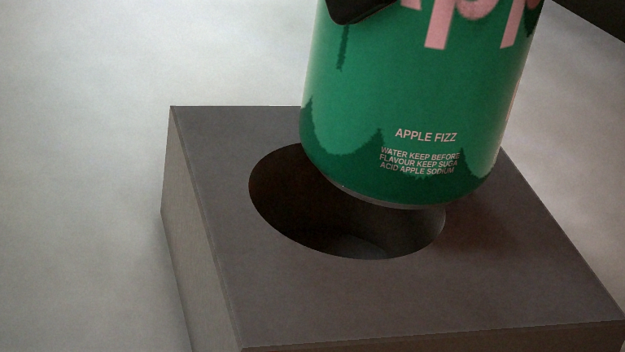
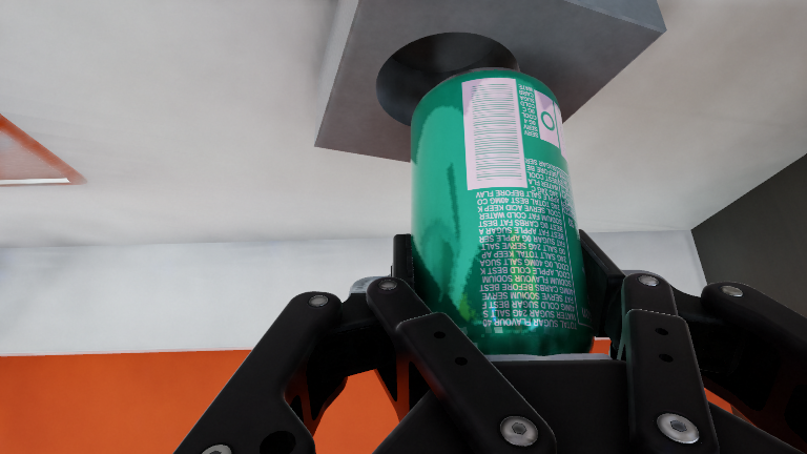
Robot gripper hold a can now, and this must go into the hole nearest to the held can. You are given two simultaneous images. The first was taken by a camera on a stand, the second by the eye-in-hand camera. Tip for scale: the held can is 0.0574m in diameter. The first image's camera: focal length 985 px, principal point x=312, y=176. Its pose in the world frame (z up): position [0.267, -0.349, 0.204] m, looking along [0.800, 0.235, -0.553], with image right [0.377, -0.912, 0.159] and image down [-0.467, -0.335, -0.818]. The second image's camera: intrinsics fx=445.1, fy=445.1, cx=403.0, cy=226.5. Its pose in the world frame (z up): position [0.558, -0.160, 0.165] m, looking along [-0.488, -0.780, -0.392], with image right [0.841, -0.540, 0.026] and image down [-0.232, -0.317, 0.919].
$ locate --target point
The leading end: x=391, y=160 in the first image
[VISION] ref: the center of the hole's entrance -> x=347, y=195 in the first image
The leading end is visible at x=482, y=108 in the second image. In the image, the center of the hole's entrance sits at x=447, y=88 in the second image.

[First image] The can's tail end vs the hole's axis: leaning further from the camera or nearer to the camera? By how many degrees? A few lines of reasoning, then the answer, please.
If it were straight, the can would be seen about 58° from end-on
It's seen about 57° from end-on
Its tail end leans 58 - 57 = 1° nearer to the camera, so its leading end points further from the camera
Answer: Nearer, 1 degree

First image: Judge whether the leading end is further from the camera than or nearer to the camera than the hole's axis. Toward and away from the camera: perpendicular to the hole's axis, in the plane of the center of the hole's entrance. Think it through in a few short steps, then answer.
The first image: leading end at x=391, y=160, hole at x=347, y=195
The second image: leading end at x=482, y=108, hole at x=447, y=88
Let g be the gap along the axis, d the offset away from the first image's camera, and s the offset to the right in the first image
s ≈ 10.2 mm
In the first image it looks 12.7 mm out along the axis: 0.83 g + 0.56 d - 0.01 s = 12.7
In the second image it looks 9.0 mm out along the axis: 0.77 g - 0.39 d + 0.51 s = 9.0
Solving: g = 9.4 mm, d = 8.9 mm
Answer: Further
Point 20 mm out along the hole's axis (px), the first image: x=360, y=137
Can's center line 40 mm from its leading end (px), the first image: x=419, y=39
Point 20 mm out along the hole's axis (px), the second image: x=450, y=129
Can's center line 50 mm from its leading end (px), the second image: x=490, y=223
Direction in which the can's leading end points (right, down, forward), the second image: [0.01, -0.92, 0.38]
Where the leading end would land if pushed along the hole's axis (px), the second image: x=479, y=89
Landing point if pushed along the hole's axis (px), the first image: x=385, y=186

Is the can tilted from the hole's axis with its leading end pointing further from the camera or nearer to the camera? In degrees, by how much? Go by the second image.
0 degrees

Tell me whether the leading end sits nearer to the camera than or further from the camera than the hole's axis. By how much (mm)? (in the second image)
Further, 3.3 mm

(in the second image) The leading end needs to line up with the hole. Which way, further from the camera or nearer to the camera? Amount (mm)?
Nearer, 3.3 mm
